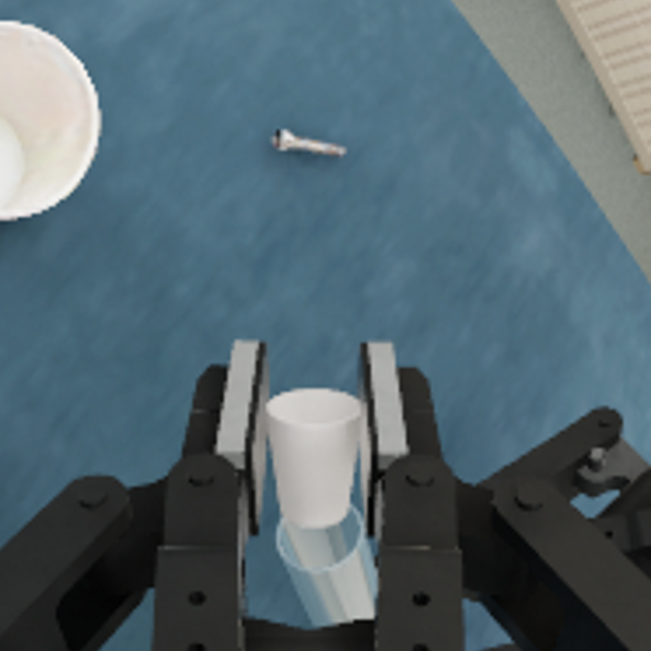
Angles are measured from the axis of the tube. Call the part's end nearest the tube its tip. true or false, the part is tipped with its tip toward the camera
true

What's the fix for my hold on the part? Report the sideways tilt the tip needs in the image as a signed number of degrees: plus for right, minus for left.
17°

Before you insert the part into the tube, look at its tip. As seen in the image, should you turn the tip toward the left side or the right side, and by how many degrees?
The right side, 17 degrees
